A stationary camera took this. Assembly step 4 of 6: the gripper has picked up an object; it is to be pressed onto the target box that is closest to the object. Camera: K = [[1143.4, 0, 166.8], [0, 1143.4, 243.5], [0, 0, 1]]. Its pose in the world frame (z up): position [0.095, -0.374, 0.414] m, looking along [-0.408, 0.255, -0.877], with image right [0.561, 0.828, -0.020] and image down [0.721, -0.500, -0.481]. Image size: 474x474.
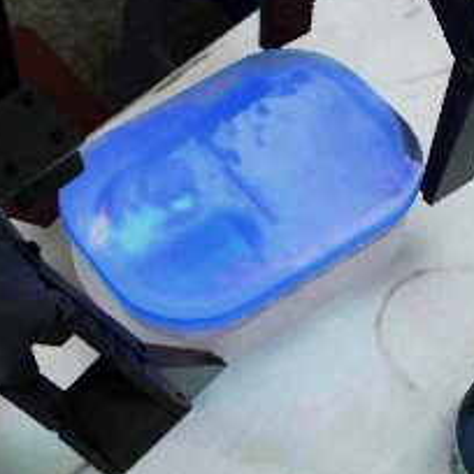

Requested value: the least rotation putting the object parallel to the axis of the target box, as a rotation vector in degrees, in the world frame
[1, 5, 0]
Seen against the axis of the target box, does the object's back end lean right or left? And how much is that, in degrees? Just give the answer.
left, 3°
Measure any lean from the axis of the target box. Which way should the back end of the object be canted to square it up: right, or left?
It should be canted right.
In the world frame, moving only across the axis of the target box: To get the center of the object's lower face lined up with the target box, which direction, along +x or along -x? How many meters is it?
+x, 0.0008 m
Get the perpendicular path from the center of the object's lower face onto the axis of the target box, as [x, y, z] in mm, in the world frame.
[0.8, -0.2, 0.0]
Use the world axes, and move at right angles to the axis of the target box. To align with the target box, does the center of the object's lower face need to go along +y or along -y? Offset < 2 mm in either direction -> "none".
none
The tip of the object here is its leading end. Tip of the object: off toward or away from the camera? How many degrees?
Toward, 5°
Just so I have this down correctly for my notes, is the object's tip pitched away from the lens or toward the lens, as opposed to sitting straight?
Toward
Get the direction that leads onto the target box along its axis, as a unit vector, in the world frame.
[0.00, 0.00, -1.00]
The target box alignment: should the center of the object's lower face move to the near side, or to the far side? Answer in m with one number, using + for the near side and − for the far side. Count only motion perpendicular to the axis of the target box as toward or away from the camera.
0.0008
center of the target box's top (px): (241, 192)
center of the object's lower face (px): (241, 183)
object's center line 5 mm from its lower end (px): (241, 175)
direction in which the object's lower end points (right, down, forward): [0.06, 0.55, 0.83]
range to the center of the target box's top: 44.4 cm
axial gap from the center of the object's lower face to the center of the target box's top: 0.0056 m
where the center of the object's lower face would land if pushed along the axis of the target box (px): (240, 191)
